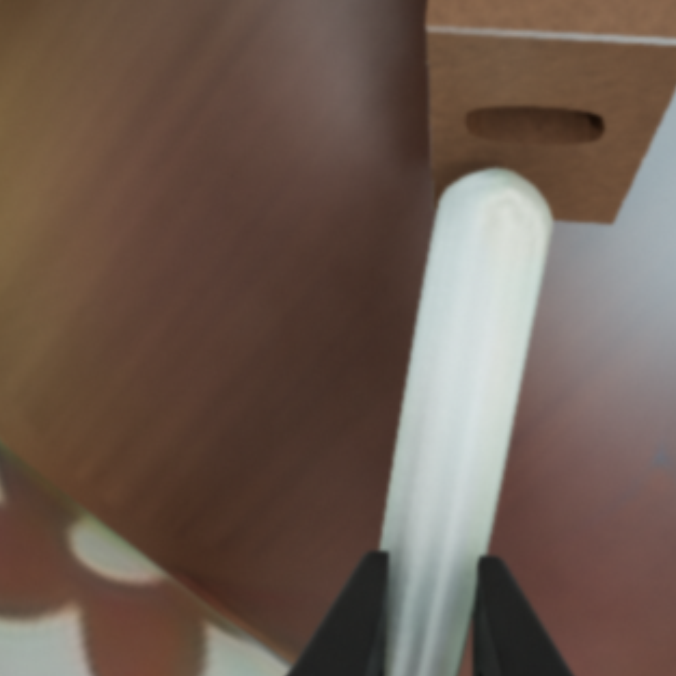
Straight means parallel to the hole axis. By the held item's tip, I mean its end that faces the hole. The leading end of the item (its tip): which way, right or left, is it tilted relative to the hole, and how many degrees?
Right, 6°
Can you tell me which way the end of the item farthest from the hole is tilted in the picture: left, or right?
Left
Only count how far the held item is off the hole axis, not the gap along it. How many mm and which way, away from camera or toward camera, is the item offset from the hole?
3.8 mm away from the camera.
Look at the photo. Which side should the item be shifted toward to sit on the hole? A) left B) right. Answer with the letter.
B
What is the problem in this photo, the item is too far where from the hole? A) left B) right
A
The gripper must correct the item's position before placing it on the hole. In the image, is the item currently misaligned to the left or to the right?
To the left
